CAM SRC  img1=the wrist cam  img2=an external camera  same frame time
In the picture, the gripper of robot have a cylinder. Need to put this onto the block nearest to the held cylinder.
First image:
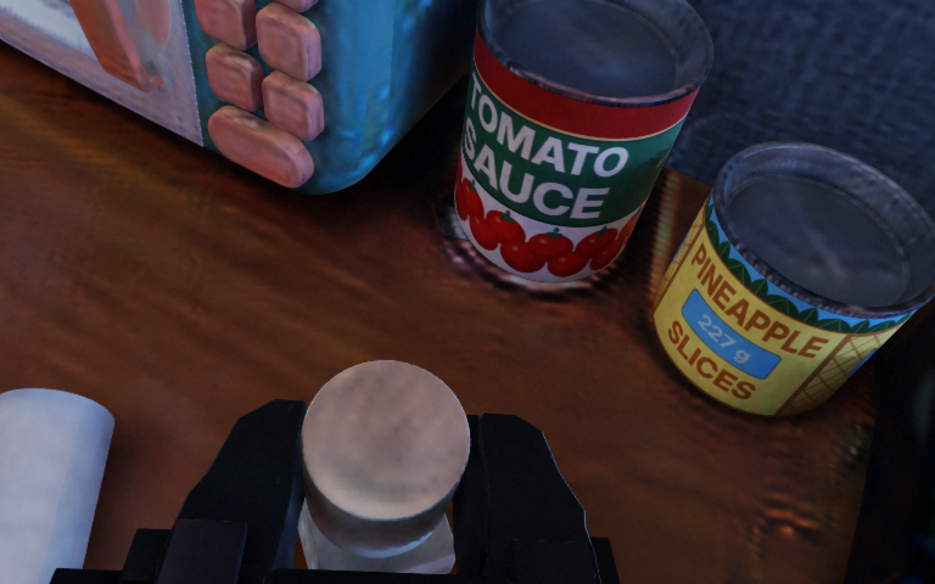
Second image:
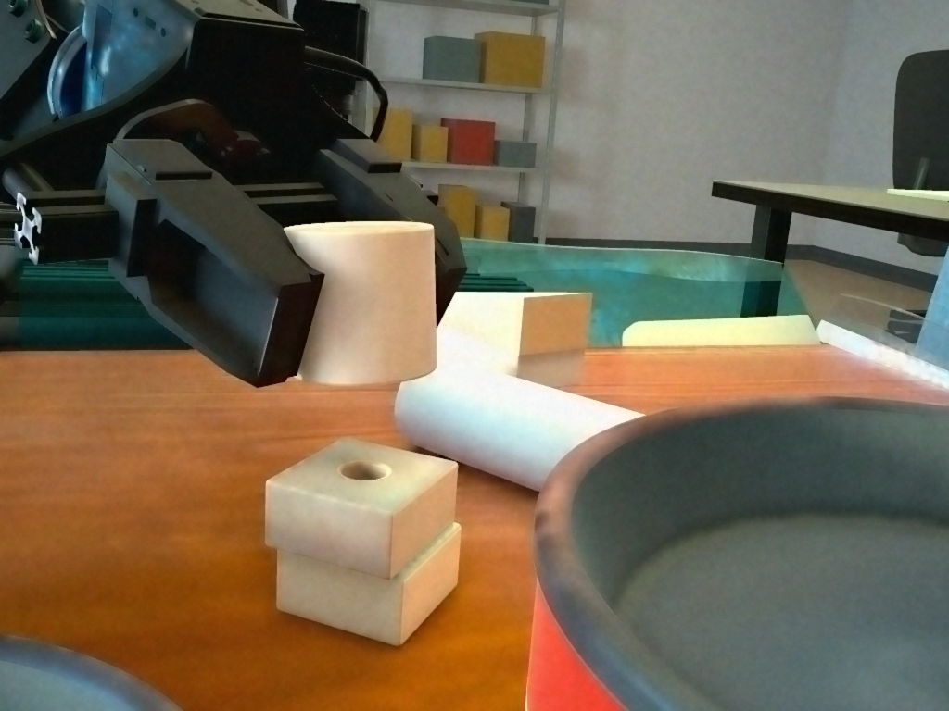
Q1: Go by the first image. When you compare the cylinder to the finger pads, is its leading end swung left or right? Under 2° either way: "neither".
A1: neither

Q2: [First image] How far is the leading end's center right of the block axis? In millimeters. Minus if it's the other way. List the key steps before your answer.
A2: Leading end at [378, 485], block at [375, 513]
Gap along the axis ≈ 21.6 mm
Pushed straight on, it lands at [374, 521]
Its miss has a component of 0.5 px left
Scale that way ≈ 4.34 px/mm
Offset = 0.5 / 4.34 = 0.1 mm
Answer: -0.1

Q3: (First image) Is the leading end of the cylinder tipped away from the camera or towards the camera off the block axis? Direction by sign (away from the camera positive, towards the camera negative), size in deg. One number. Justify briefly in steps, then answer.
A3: Leading end at [378, 485]
20 mm back along its center line: [384, 453]
If it were straight, that would be at [382, 443]
The difference has a component of 9.3 px towards the camera
At about 4.93 px/mm, that's 9.3 / 4.93 = 1.9 mm
Its tail end leans asin(1.9 / 20) = 5° that way, so its leading end points away from the camera
Answer: 5

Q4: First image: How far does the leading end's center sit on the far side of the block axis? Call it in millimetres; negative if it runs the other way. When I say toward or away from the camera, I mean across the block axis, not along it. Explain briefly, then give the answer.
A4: The first image: leading end at [378, 485], block at [375, 513]
The second image: leading end at [364, 369], block at [366, 470]
Let g be the gap along the axis, d the offset away from the first image's camera, and s the offset to the right in the first image
s ≈ -0.1 mm
In the first image it looks 5.7 mm out along the axis: 0.35 g + 0.94 d = 5.7
In the second image it looks 20.6 mm out along the axis: 0.93 g - 0.29 d - 0.24 s = 20.6
Solving: g = 21.5 mm, d = -1.9 mm
Answer: -1.9

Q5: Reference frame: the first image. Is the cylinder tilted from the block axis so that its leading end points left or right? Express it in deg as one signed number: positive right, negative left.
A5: -1

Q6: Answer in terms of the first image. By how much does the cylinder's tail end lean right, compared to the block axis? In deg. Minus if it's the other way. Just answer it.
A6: 1
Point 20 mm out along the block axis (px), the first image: [379, 479]
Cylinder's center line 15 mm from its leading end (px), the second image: [361, 297]
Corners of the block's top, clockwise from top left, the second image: [262, 480], [343, 435], [460, 461], [394, 513]
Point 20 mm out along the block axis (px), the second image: [369, 379]
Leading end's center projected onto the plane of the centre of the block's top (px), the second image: [360, 467]
